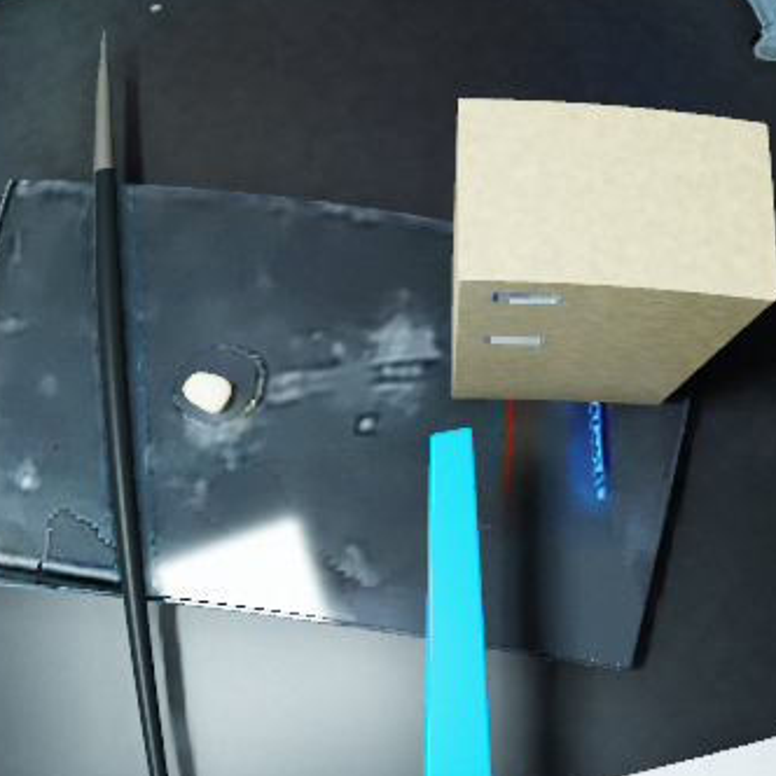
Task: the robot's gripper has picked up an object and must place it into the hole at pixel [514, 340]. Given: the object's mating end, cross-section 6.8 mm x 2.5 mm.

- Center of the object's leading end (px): [451, 429]
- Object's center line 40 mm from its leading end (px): [456, 701]
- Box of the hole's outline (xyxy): [485, 336, 544, 344]
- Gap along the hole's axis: 13.3 mm
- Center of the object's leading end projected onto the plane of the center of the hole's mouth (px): [451, 342]
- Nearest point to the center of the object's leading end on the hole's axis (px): [514, 427]

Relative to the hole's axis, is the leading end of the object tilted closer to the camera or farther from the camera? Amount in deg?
Farther, 1°
